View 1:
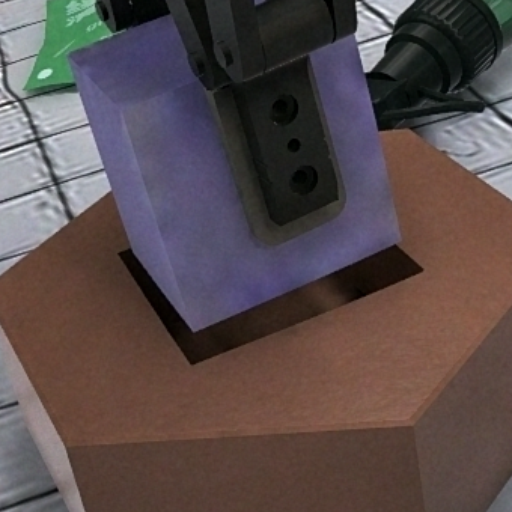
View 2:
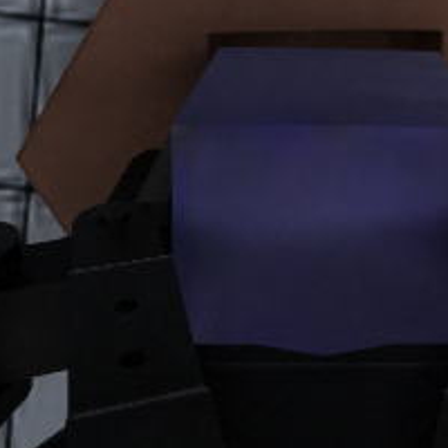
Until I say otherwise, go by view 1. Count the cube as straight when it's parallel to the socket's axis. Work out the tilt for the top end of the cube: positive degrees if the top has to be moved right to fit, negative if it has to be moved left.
+4°
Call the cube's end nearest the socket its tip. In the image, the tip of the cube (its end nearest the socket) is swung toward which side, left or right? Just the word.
right
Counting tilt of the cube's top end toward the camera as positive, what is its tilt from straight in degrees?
-5°
